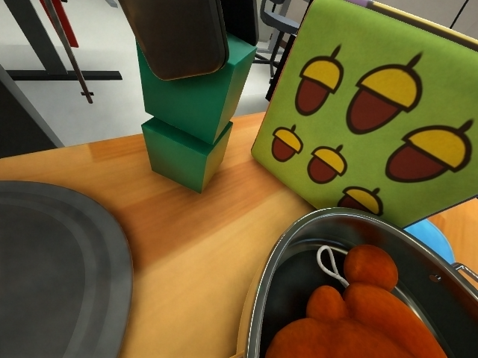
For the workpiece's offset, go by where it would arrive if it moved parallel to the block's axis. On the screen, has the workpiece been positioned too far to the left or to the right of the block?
It has been positioned too far to the right.

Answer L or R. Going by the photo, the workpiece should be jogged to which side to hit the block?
L

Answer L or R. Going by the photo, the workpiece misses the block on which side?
R

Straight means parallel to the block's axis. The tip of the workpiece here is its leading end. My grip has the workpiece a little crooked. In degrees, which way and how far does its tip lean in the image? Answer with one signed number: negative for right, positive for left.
3.8°

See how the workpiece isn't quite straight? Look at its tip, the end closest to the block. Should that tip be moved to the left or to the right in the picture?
Right

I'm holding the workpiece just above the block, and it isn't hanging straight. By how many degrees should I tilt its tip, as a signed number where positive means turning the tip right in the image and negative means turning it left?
3.8°

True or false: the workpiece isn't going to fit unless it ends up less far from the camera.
True

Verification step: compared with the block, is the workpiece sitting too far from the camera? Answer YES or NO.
YES

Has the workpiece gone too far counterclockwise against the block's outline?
Yes
